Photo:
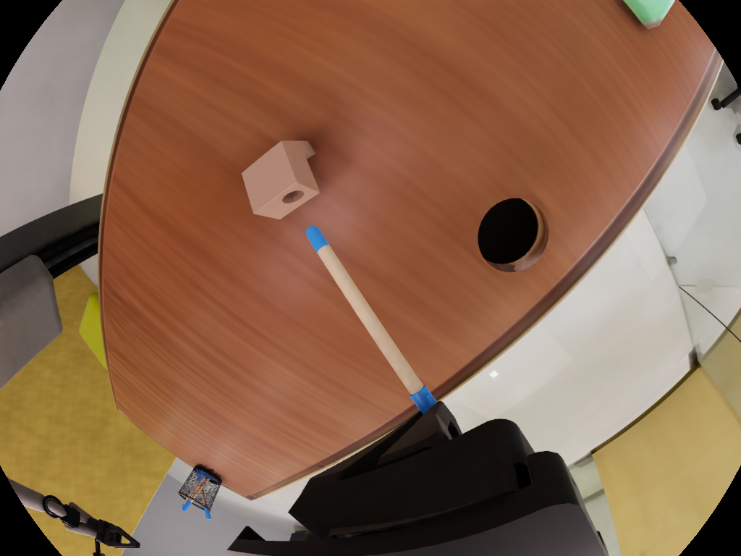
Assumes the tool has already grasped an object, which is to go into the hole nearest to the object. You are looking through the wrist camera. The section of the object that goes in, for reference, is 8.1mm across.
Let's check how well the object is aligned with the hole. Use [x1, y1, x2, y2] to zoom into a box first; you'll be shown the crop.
[240, 160, 380, 300]
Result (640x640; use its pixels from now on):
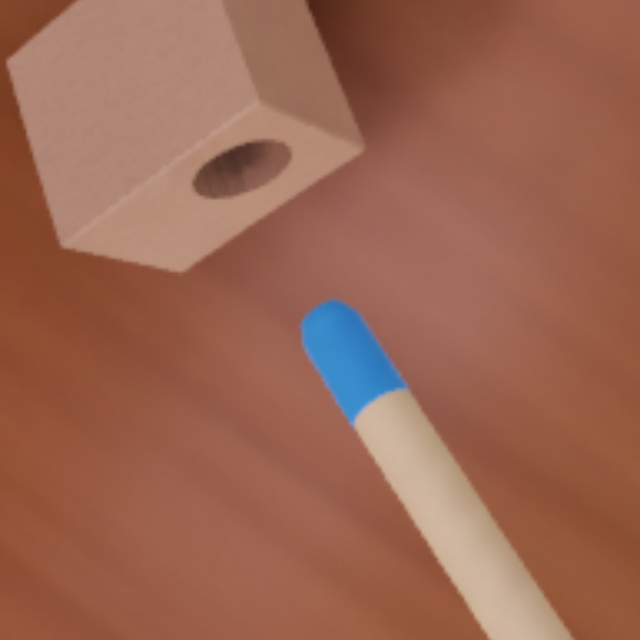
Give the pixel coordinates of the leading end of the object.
x=322, y=315
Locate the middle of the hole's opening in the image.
x=242, y=170
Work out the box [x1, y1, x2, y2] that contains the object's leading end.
[296, 296, 347, 334]
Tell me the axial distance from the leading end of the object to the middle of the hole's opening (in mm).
22.9
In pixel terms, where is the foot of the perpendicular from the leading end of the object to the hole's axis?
x=302, y=326
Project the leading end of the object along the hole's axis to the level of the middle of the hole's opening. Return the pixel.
x=261, y=159
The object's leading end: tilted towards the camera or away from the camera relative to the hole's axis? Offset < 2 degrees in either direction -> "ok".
away
